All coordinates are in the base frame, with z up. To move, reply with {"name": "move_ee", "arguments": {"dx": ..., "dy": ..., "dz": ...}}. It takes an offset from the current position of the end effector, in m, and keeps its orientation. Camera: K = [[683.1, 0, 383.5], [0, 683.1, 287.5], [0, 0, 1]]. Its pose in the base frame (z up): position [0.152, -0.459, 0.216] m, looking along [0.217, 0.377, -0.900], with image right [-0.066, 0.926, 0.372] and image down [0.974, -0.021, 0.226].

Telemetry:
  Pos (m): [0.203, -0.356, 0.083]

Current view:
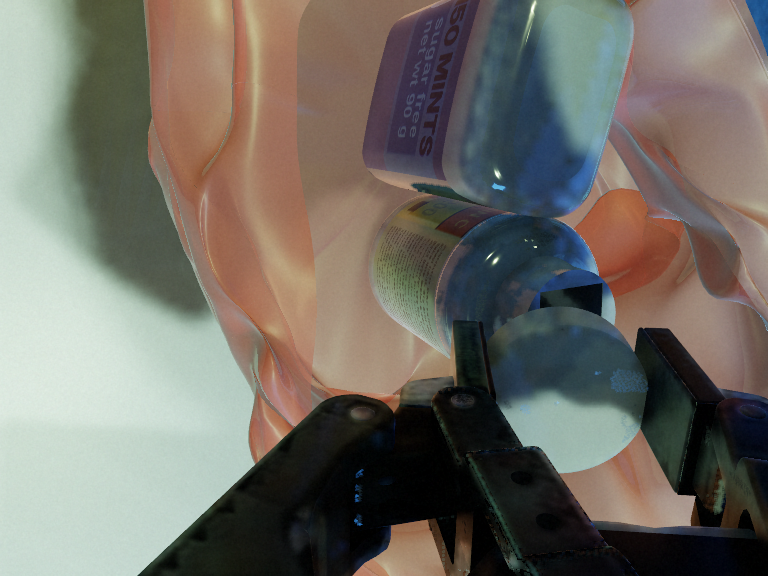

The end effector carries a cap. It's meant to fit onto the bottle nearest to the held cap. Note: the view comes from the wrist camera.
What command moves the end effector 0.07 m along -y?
{"name": "move_ee", "arguments": {"dx": 0.000, "dy": -0.070, "dz": 0.000}}

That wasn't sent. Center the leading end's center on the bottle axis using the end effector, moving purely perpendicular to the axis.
{"name": "move_ee", "arguments": {"dx": -0.008, "dy": 0.020, "dz": 0.000}}
